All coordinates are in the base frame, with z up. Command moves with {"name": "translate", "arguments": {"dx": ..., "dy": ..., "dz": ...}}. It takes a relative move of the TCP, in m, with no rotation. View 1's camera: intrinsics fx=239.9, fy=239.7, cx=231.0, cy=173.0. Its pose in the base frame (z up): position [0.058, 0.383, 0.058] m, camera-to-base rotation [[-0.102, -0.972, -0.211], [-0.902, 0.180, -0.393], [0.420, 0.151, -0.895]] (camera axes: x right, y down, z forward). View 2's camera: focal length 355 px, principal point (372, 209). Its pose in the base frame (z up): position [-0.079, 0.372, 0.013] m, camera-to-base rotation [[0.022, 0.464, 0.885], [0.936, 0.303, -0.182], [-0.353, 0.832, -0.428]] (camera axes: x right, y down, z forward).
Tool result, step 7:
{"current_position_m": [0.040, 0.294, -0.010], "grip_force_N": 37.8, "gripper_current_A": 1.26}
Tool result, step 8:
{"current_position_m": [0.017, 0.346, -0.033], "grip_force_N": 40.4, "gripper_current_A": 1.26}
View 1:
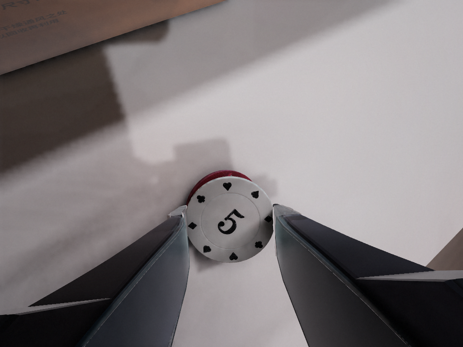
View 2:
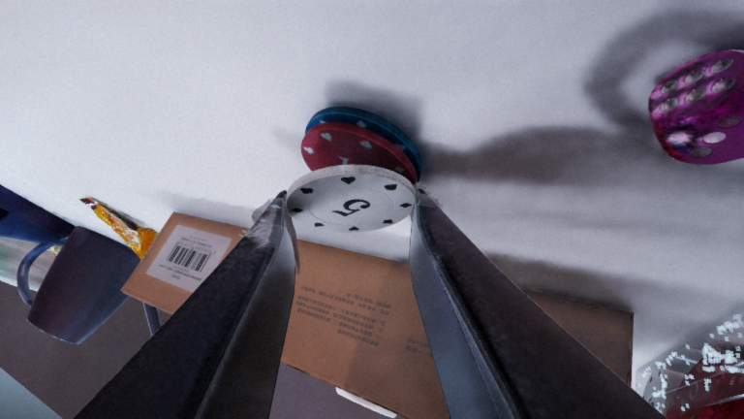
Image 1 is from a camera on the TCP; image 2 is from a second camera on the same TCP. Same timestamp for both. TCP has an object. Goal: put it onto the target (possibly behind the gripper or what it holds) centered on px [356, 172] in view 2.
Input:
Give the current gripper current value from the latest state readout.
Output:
1.26 A

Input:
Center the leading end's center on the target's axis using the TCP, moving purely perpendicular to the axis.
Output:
{"name": "translate", "arguments": {"dx": 0.000, "dy": -0.002, "dz": 0.000}}
